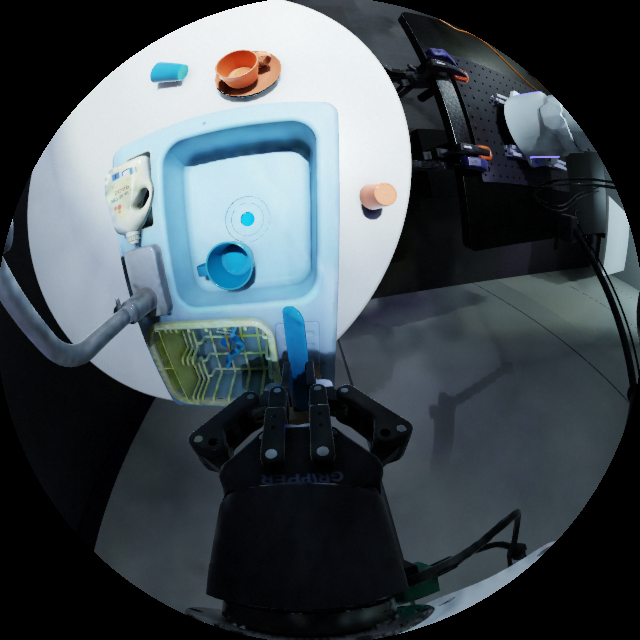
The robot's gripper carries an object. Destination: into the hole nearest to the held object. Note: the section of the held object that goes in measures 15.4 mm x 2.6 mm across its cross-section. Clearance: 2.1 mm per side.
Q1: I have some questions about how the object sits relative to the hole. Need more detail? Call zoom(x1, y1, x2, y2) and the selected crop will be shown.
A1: zoom(260, 350, 360, 450)
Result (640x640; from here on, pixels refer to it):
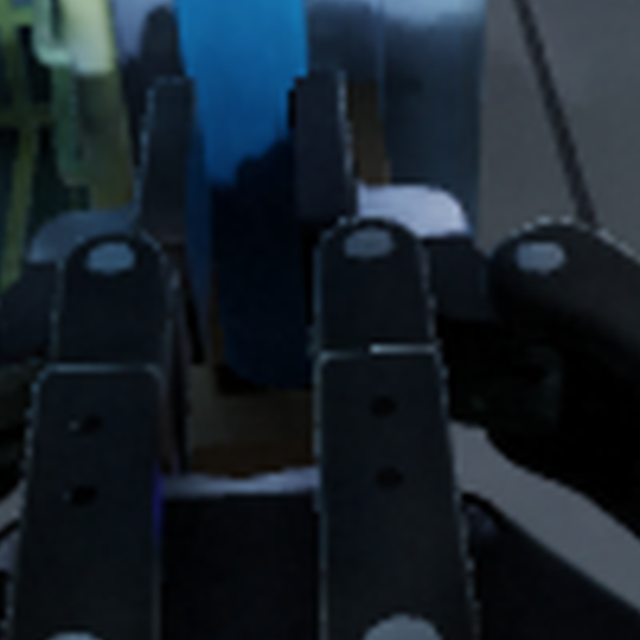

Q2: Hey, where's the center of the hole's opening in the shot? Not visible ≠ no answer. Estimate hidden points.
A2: x=275, y=375

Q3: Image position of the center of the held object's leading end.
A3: x=276, y=383

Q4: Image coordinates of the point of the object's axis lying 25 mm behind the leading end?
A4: x=259, y=254

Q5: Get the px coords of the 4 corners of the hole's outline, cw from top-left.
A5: x=213, y=364, x=335, y=354, x=338, y=386, x=213, y=396

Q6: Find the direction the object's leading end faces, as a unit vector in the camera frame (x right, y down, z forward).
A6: [0.06, 0.95, 0.30]

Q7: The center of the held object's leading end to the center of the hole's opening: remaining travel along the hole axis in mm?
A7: 2.8 mm

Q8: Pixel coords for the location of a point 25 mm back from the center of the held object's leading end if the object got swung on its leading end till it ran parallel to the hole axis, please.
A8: x=259, y=272

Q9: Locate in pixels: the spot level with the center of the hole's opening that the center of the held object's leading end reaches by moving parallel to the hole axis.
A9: x=278, y=394

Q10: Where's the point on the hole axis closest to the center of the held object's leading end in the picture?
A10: x=273, y=364

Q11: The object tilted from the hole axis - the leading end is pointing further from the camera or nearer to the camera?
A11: nearer

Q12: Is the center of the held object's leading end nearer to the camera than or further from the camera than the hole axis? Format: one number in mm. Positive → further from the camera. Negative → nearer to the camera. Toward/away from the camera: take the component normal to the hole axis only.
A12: -4.0

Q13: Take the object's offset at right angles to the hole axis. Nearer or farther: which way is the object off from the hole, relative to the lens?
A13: Nearer

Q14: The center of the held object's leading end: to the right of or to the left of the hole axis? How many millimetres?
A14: right, 0.1 mm

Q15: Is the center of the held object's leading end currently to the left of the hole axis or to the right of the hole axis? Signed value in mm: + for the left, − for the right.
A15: -0.1

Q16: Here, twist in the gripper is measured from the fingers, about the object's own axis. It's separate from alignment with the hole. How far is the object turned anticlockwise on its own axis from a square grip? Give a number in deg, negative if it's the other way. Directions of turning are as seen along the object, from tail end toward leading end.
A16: -17

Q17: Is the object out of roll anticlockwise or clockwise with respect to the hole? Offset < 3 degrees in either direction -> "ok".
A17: clockwise

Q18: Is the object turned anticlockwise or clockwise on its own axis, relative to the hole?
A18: clockwise
